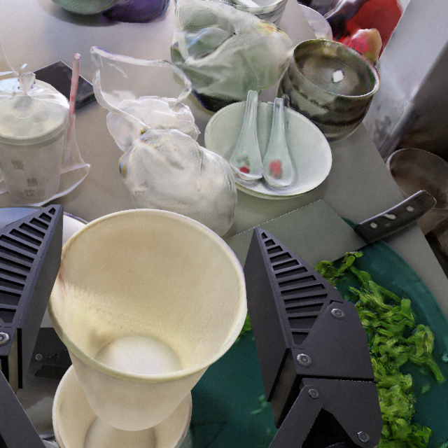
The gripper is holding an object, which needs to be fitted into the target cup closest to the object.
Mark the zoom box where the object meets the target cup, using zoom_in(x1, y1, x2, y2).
zoom_in(0, 188, 260, 448)
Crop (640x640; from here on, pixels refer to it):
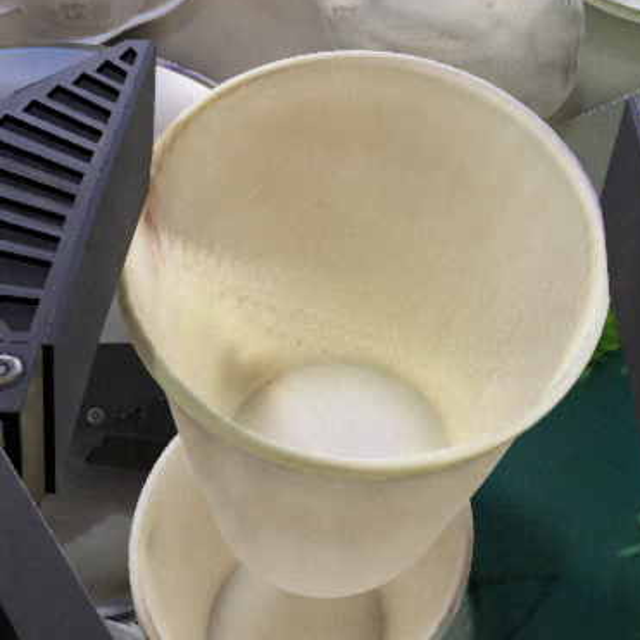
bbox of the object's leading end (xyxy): [210, 369, 449, 599]
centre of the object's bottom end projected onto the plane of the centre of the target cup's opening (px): (326, 515)
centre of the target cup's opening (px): (306, 531)
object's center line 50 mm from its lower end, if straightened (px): (347, 387)
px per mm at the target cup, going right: 4.3
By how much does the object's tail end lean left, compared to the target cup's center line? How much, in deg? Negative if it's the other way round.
-0.1
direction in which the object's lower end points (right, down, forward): [-0.20, 0.63, 0.75]
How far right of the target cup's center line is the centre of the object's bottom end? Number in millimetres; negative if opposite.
4.2
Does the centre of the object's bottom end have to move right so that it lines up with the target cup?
no
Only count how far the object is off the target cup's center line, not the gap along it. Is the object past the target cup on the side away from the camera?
Yes
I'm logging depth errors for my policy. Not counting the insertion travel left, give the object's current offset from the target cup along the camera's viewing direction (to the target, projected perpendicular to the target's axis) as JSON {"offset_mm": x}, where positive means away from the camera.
{"offset_mm": 4.3}
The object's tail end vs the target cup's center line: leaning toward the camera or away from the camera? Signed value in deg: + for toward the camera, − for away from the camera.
-3.1
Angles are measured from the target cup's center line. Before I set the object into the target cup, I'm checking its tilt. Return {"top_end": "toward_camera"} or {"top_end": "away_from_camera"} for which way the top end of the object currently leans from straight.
{"top_end": "away_from_camera"}
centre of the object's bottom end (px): (332, 477)
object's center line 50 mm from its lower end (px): (350, 374)
